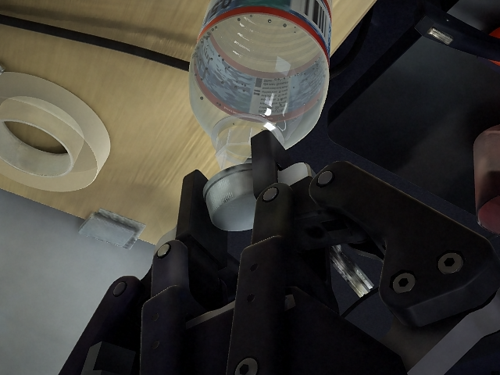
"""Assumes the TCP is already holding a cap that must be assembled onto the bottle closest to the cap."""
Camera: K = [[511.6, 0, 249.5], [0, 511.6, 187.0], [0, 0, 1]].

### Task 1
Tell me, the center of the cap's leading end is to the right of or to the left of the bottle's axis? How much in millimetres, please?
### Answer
0.5 mm right

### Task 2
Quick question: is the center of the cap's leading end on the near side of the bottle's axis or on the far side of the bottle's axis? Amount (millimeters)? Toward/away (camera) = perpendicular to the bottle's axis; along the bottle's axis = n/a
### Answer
5.2 mm to the near side

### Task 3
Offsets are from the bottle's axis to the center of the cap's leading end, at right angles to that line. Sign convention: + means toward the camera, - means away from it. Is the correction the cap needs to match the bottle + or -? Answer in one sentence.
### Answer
The correction is -.

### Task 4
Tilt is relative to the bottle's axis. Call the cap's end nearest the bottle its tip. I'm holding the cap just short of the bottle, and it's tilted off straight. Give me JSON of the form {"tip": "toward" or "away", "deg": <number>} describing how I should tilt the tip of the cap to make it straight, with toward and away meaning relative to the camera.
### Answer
{"tip": "away", "deg": 2.9}

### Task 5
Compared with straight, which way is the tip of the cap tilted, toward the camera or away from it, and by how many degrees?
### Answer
Toward the camera, 2.9°

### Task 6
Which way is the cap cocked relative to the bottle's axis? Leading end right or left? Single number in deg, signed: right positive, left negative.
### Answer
-22.1
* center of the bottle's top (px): (243,161)
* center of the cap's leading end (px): (240,185)
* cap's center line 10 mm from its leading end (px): (246,208)
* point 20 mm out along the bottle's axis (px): (236,200)
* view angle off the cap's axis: 58.1 deg
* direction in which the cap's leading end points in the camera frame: [-0.24, -0.82, 0.52]
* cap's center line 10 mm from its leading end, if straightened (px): (236,207)
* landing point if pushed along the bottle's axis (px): (246,153)
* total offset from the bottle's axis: 5.2 mm
